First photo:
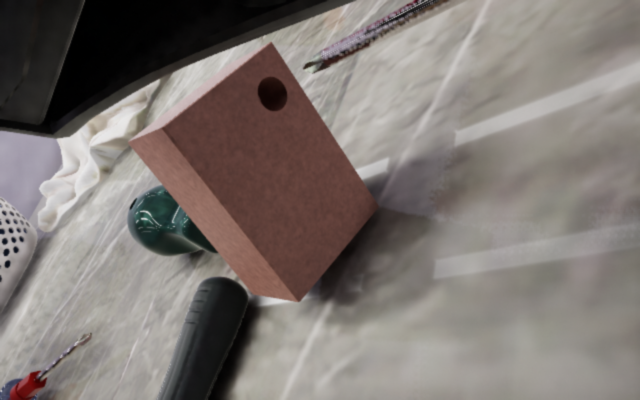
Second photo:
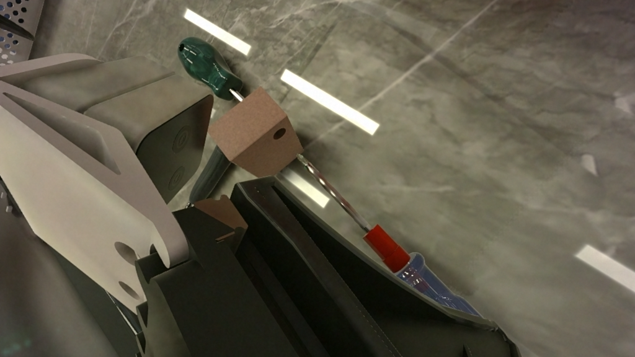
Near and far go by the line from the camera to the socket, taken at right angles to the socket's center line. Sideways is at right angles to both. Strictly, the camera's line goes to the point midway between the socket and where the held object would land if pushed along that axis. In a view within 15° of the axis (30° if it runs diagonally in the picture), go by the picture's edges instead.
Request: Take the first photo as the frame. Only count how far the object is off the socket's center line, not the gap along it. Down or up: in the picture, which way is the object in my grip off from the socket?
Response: up

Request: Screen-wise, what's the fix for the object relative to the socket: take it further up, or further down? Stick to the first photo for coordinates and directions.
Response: Take it further down on the screen.

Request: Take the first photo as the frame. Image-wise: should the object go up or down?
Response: Down

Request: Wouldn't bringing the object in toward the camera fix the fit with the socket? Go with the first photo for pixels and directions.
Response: No

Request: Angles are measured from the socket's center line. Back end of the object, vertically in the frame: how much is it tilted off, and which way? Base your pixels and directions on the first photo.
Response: 3°, up
